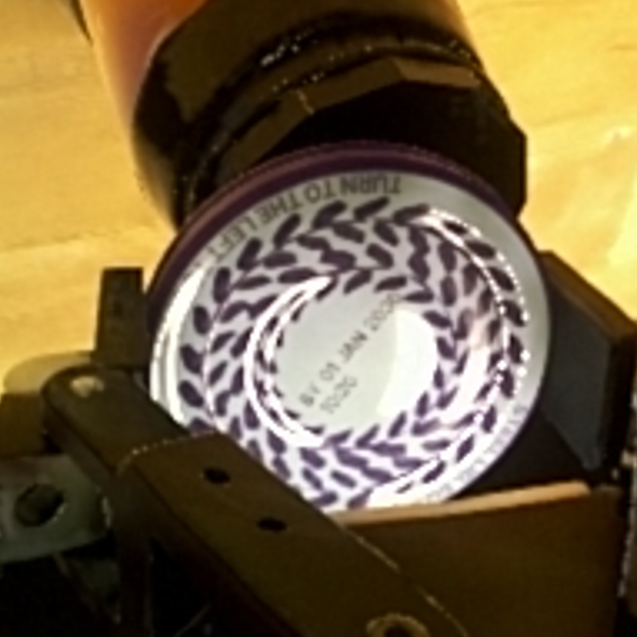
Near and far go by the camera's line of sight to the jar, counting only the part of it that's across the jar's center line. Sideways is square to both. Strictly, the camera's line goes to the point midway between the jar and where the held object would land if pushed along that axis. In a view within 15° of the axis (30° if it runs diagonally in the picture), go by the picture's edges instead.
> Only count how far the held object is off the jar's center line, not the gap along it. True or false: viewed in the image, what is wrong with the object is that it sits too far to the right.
False

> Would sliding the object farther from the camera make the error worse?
Yes

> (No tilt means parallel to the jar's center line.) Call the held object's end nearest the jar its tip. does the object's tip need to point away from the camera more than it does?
no

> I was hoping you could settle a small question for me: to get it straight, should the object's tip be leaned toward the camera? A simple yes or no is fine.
Yes

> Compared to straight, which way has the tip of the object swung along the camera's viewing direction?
Away from the camera
